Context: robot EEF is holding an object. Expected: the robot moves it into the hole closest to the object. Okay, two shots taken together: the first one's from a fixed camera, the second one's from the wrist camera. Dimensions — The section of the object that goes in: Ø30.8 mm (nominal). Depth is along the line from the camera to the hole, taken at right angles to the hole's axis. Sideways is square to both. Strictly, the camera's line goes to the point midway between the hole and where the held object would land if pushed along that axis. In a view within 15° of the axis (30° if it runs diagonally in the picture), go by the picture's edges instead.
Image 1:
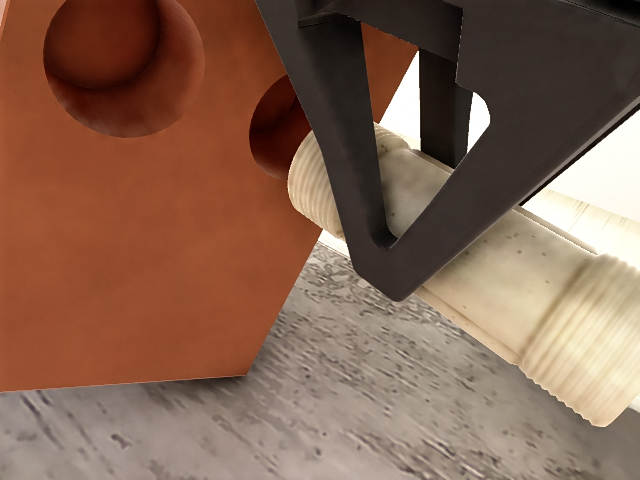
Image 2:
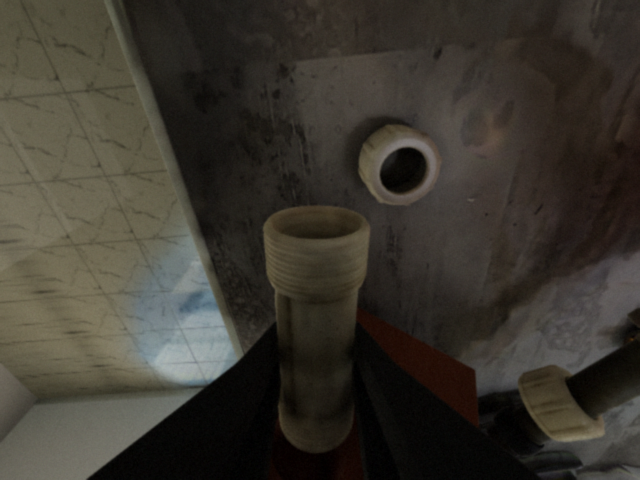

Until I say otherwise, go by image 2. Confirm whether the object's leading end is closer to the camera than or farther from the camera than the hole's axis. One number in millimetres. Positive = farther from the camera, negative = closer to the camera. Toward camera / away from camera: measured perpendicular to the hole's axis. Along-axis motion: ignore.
4

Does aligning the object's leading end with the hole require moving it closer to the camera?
Yes

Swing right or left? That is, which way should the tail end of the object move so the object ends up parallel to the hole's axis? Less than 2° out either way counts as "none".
Right

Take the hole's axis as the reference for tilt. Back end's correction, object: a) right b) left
a

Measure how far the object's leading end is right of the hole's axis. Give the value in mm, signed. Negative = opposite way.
-2

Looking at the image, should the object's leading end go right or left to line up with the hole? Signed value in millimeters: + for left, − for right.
-2
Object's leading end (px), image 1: (326, 161)
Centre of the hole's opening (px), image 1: (303, 127)
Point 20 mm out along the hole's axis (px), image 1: (342, 157)
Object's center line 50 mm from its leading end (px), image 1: (483, 261)
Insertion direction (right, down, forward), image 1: [-0.52, -0.54, 0.66]
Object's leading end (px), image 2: (316, 414)
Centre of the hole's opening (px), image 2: (309, 442)
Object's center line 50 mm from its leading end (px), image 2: (316, 320)
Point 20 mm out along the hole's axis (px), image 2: (321, 417)
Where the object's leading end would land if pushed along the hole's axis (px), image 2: (309, 429)
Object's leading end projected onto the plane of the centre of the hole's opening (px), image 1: (303, 142)
